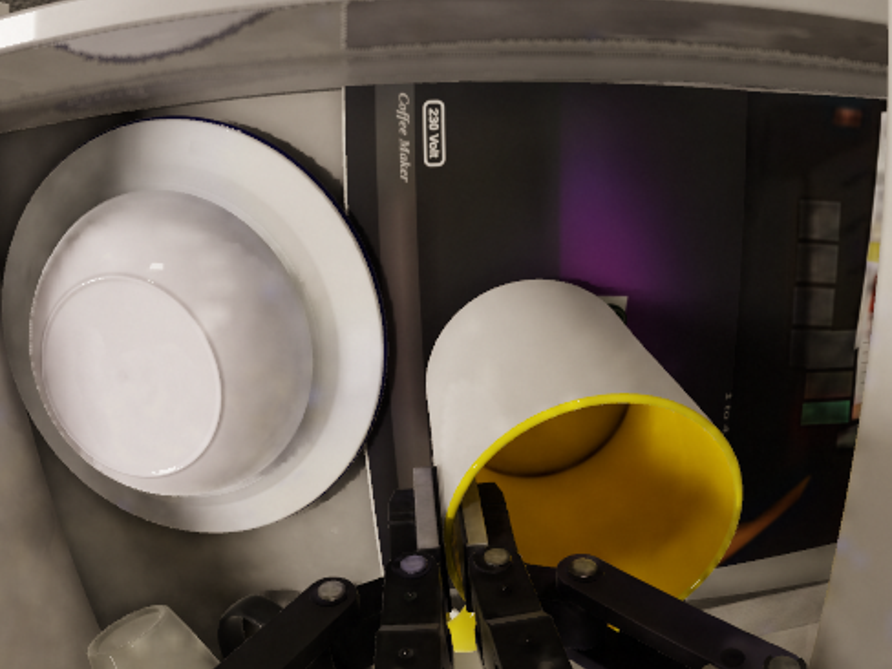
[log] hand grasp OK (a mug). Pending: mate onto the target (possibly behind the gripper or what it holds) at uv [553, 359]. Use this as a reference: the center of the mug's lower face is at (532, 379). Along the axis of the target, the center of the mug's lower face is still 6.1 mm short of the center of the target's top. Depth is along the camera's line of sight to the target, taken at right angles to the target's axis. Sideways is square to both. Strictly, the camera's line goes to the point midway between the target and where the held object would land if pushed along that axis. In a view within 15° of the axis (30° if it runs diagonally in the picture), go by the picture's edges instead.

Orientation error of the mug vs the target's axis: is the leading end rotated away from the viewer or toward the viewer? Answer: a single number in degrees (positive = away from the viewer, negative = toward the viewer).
-5.9
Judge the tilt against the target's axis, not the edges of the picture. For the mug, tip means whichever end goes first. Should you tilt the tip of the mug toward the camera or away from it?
away
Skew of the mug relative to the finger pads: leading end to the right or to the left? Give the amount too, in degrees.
left, 1.0 deg
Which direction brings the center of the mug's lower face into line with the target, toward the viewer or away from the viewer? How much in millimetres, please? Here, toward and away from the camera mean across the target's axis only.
toward, 1.4 mm
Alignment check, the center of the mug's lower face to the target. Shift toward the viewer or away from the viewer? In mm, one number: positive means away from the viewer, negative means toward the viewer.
-1.4
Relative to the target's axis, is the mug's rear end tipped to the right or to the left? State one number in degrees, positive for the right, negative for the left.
0.5
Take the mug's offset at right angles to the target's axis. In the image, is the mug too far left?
Yes
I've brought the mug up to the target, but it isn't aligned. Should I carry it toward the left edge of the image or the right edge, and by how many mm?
The right edge, 10.6 mm
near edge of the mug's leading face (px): (490, 288)
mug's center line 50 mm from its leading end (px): (561, 446)
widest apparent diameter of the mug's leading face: 209 px
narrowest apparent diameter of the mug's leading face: 185 px
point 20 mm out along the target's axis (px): (562, 376)
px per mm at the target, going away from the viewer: 2.4
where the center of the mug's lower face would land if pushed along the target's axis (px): (530, 373)
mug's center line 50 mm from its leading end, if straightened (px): (553, 434)
